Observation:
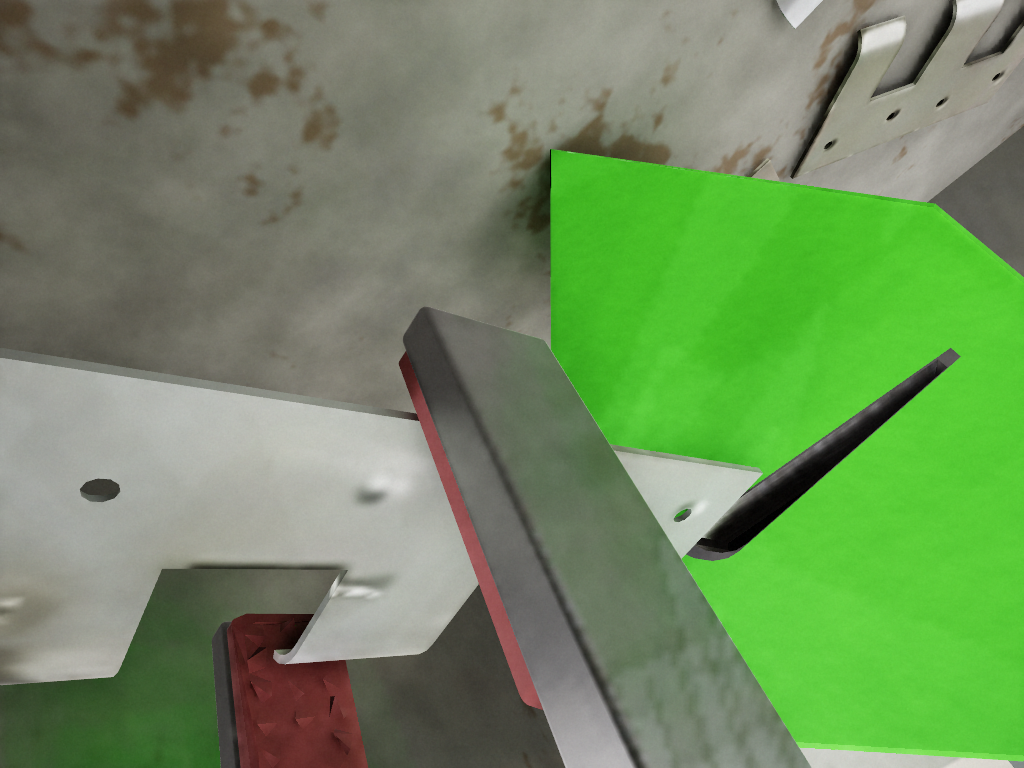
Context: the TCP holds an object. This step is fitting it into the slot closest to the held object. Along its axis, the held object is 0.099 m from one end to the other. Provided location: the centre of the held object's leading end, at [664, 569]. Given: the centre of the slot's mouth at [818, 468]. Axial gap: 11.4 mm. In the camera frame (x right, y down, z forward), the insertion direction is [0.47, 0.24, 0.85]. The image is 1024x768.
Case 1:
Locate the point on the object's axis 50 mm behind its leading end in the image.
[416, 567]

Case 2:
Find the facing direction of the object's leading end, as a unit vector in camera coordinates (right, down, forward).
[0.79, 0.16, 0.59]

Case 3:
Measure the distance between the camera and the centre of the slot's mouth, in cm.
13.8 cm

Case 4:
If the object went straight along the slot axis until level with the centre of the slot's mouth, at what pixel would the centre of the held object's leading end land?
[680, 570]

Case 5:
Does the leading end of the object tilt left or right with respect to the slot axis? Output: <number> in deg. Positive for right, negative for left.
25

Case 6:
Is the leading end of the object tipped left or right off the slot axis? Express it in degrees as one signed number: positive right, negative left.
25

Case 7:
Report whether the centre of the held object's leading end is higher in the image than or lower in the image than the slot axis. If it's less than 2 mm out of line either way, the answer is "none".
Lower

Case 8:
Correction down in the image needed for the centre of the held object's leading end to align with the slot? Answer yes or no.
No

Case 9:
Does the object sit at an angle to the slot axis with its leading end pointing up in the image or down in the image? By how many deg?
0°
